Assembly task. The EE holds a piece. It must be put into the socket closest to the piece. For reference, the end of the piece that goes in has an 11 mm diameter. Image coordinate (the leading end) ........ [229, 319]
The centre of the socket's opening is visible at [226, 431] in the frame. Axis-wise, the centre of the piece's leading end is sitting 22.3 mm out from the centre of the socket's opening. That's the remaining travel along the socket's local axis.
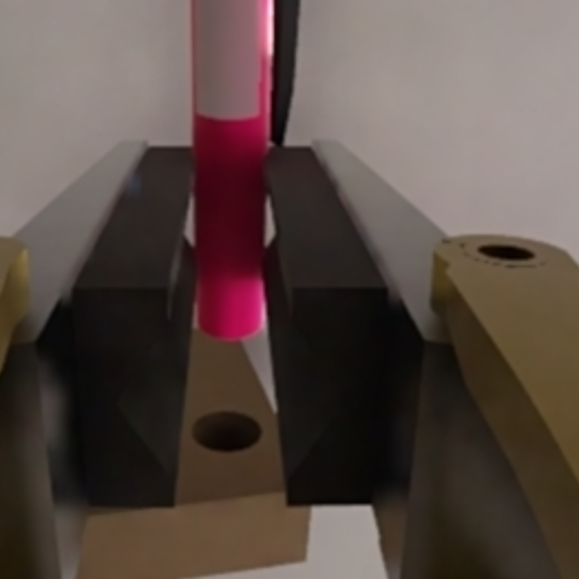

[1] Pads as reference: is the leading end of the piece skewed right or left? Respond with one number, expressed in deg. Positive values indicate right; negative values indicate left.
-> -0.2
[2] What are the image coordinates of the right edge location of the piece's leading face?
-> [263, 320]
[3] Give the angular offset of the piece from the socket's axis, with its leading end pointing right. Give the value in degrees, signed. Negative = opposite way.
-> +0.8
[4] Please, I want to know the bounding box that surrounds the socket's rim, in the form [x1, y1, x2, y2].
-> [190, 411, 261, 452]
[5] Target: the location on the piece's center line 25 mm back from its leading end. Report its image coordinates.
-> [230, 180]
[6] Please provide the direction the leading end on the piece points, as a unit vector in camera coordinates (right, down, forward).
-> [-0.01, 0.81, 0.59]
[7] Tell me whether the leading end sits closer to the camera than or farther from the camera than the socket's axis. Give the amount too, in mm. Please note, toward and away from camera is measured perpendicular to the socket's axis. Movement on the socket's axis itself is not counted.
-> 0.3 mm closer
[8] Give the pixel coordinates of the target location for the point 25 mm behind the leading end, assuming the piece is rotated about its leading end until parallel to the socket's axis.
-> [232, 173]
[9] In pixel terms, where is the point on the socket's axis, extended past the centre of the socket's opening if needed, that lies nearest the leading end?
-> [228, 319]
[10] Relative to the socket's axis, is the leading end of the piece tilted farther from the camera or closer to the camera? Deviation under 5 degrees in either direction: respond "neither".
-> farther
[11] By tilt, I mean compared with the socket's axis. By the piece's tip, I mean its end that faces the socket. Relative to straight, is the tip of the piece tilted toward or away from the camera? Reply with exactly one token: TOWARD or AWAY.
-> AWAY
